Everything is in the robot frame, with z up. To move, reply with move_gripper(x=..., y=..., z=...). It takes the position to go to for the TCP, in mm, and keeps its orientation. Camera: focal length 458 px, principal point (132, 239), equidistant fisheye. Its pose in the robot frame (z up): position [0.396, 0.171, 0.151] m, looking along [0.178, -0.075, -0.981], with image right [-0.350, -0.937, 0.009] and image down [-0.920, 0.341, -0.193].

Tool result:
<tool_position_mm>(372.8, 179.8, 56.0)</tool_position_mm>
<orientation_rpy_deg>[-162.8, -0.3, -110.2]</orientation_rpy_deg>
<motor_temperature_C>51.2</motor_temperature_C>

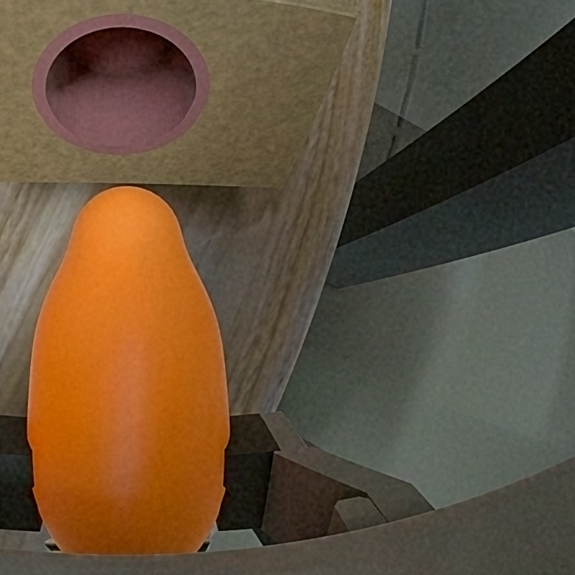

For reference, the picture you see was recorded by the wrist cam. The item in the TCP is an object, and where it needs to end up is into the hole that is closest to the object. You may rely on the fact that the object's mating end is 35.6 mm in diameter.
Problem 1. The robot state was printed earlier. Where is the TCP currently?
(372.8, 179.8, 56.0)
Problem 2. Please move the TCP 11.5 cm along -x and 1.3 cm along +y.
move_gripper(x=257.8, y=192.8, z=56.0)
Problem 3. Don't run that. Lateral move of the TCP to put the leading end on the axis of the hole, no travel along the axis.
move_gripper(x=372.8, y=180.3, z=55.6)
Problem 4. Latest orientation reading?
[-162.8, -0.3, -110.2]
